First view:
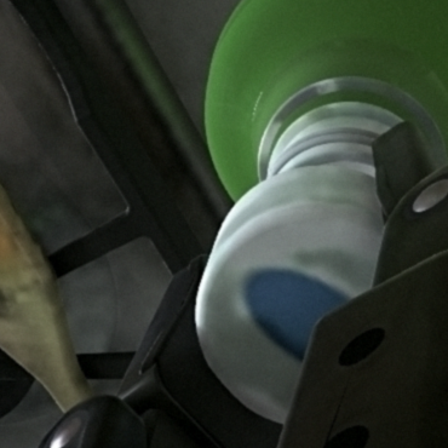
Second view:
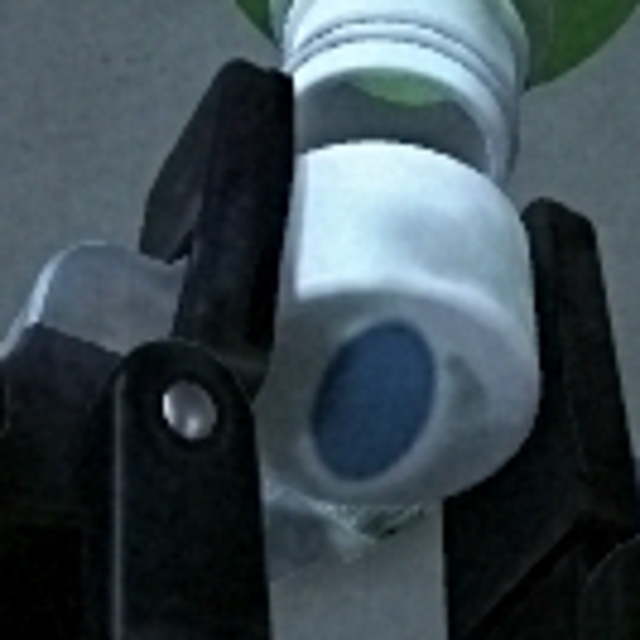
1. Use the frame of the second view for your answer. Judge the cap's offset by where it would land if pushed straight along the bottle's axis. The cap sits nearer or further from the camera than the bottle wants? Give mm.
Nearer, 2.4 mm.
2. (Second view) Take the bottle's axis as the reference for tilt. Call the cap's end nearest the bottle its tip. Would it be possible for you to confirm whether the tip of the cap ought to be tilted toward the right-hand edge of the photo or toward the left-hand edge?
It ought to be tilted toward the right-hand edge.
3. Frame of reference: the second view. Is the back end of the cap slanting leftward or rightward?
It slants rightward.
